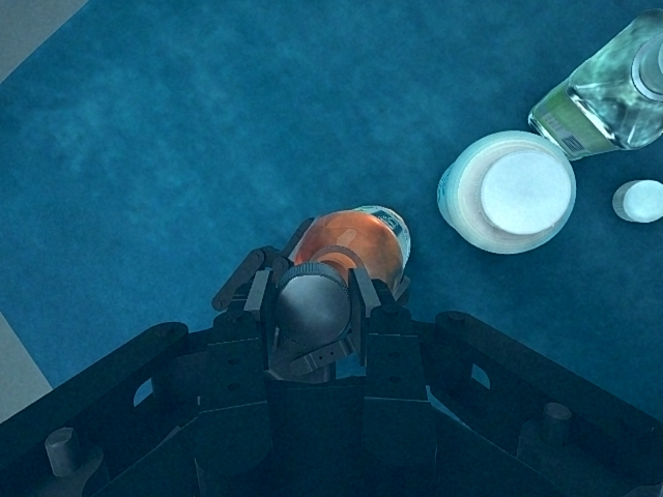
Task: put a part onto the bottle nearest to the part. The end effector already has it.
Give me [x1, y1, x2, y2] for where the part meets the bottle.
[260, 240, 370, 350]
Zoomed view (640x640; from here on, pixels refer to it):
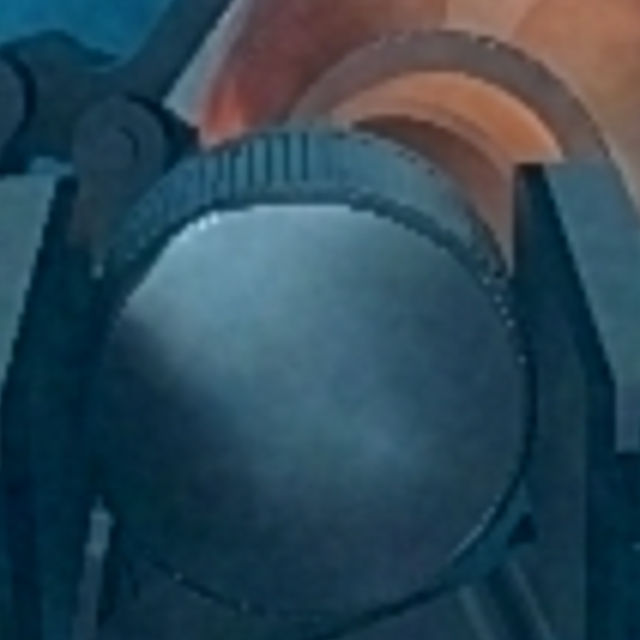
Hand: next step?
Tilt the part's rear end 16° left and 4° up in the image, pivoting on its leading end. Then push it straight on.
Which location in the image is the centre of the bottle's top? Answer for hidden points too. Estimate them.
[396, 248]
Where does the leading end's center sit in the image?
[305, 330]
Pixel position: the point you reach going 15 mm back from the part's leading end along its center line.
[308, 399]
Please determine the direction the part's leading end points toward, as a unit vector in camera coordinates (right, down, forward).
[-0.06, -0.19, 0.98]
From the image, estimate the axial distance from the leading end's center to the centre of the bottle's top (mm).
29 mm
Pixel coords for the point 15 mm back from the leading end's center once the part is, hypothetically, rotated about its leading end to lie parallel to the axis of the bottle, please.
[245, 384]
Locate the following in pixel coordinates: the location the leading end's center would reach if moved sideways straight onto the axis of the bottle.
[304, 331]
